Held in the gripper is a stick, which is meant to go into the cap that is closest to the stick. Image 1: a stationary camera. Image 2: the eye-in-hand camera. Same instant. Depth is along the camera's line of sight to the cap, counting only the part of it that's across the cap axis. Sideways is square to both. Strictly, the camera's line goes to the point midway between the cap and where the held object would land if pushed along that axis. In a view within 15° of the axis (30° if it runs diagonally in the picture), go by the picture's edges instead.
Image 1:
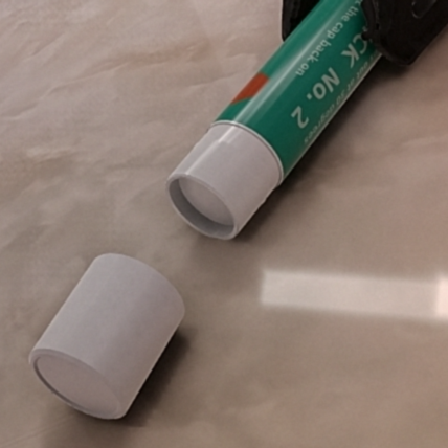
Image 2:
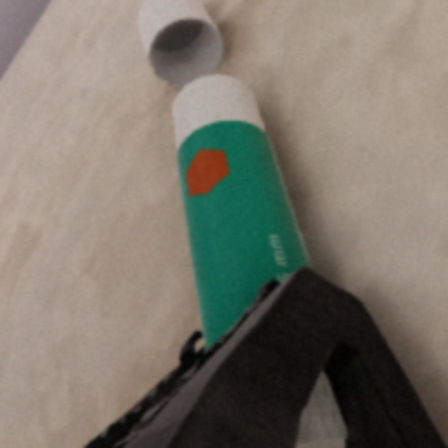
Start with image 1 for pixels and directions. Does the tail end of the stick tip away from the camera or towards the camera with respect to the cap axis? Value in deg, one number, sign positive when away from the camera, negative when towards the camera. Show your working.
Leading end at (200, 208)
50 mm back along its center line: (324, 59)
If it were straight, that would be at (292, 63)
The difference has a component of 23.4 px towards the camera
At about 3.42 px/mm, that's 23.4 / 3.42 = 6.8 mm
Its tail end leans asin(6.8 / 50) = 8° that way, so its leading end points away from the camera
=> -8

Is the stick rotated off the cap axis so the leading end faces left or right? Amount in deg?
7° left

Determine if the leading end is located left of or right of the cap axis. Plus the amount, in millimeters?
1.7 mm right

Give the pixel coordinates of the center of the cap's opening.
(137, 290)

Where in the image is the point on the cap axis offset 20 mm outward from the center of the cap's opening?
(185, 216)

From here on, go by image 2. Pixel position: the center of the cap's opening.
(186, 53)

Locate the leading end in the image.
(213, 106)

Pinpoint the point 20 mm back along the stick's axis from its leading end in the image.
(228, 170)

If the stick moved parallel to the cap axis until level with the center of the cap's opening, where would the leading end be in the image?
(189, 58)

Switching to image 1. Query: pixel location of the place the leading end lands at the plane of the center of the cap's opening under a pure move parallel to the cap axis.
(144, 296)
